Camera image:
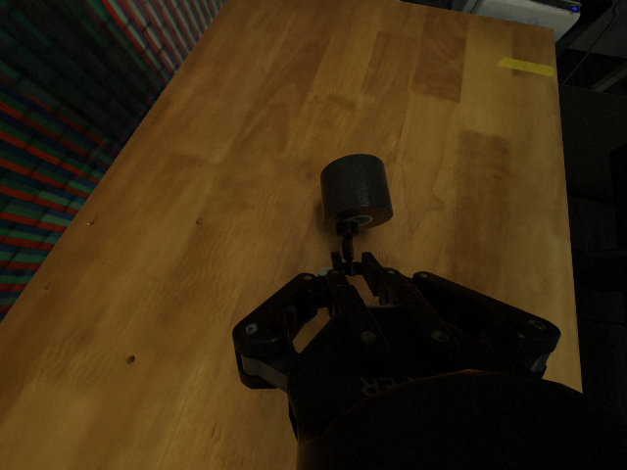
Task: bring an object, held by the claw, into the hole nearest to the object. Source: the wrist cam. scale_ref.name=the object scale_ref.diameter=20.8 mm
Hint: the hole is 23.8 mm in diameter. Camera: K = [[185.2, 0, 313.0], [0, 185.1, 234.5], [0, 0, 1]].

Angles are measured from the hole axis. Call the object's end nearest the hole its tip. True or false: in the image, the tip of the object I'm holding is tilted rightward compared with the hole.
True

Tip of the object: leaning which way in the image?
Right

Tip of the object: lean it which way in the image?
Left

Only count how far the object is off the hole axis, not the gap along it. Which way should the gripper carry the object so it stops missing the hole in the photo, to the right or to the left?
It should carry it to the right.

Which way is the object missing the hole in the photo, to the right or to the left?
It's missing it to the left.
